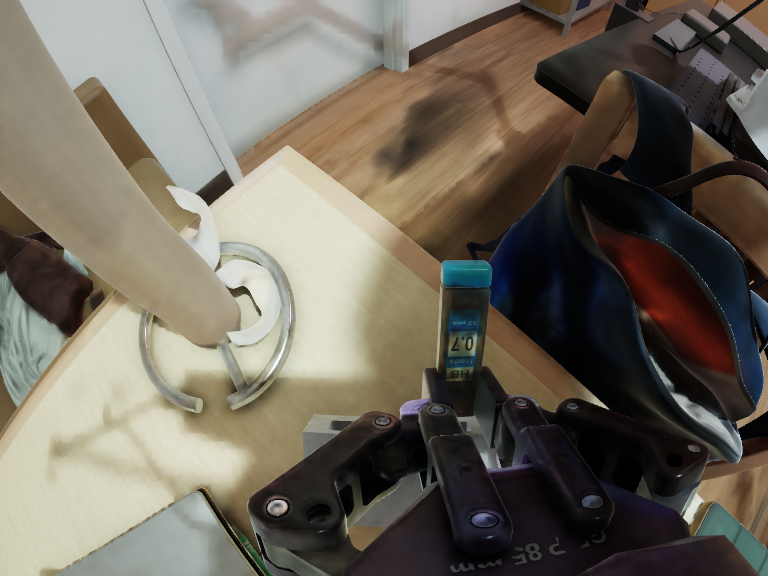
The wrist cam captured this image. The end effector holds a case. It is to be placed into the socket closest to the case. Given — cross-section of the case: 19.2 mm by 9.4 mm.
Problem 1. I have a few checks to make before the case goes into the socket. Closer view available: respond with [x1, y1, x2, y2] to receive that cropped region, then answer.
[330, 270, 530, 470]
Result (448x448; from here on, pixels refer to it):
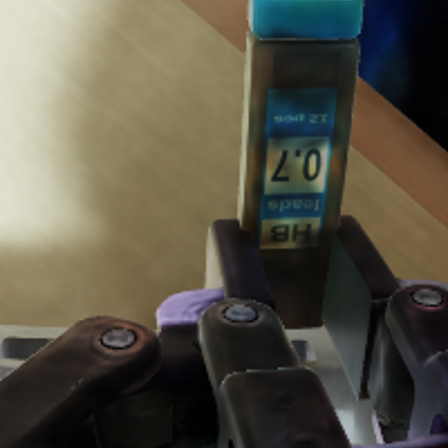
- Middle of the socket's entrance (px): (260, 351)
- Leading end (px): (277, 318)
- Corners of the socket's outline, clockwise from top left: (204, 341), (306, 339), (318, 361), (208, 363)
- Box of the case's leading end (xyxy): [230, 302, 325, 335]
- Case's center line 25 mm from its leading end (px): (287, 223)
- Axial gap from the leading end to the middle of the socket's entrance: 7.6 mm
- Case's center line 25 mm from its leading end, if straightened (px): (282, 205)
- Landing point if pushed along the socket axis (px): (275, 351)

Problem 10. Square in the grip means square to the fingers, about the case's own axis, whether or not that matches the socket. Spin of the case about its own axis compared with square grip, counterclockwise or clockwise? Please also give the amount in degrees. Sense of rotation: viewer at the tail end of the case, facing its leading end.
0.8° clockwise

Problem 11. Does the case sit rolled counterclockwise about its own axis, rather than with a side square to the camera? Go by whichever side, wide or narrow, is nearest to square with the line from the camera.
Yes

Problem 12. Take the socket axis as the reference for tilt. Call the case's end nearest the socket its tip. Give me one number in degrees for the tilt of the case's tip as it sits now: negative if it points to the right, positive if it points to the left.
+2.4°

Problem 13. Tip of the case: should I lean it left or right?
Right.

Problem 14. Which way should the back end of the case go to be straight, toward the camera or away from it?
Away from the camera, by 21.5°.

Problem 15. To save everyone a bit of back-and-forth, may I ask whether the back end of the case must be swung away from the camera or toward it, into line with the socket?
Away

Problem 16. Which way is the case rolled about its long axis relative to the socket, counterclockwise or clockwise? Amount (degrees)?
0.9° counterclockwise
